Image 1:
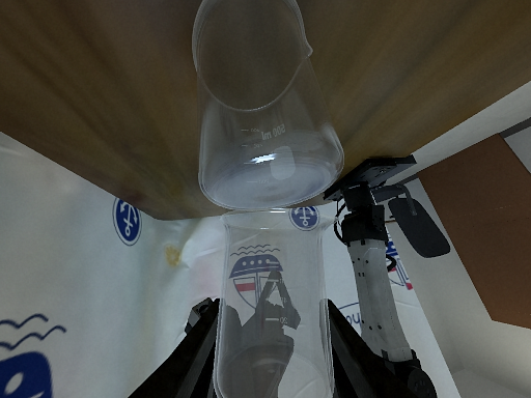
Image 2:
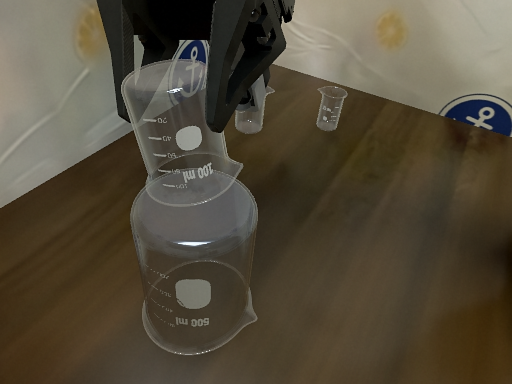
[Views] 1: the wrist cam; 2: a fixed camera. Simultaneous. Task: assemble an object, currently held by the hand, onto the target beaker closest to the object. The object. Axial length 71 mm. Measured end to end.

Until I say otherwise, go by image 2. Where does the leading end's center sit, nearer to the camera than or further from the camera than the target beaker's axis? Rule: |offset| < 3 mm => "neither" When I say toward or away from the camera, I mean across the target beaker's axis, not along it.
Further
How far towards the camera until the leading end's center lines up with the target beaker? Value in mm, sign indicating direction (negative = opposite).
4.5
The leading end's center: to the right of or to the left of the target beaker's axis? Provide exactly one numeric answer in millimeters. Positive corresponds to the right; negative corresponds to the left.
0.4
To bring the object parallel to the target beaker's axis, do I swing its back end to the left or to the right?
Right
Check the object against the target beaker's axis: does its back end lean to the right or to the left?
Left
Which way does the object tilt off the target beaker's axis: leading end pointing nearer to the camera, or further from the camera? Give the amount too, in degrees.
4° nearer
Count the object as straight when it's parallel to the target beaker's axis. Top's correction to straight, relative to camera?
4° toward the camera.
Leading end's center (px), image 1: (276, 220)
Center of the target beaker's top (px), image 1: (274, 193)
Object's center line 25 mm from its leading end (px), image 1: (277, 268)
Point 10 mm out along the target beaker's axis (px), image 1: (276, 208)
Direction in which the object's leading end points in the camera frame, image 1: [0.02, -0.95, 0.31]
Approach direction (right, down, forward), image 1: [-0.15, -0.93, 0.33]
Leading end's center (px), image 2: (195, 177)
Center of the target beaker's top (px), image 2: (195, 201)
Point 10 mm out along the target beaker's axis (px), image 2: (195, 190)
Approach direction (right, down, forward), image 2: [-0.08, 0.75, 0.65]
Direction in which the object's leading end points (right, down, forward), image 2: [0.09, 0.78, 0.62]
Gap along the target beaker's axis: 17.9 mm
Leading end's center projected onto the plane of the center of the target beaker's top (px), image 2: (195, 197)
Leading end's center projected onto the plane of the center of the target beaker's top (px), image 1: (271, 191)
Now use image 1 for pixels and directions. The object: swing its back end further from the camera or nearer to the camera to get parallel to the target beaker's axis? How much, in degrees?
0°
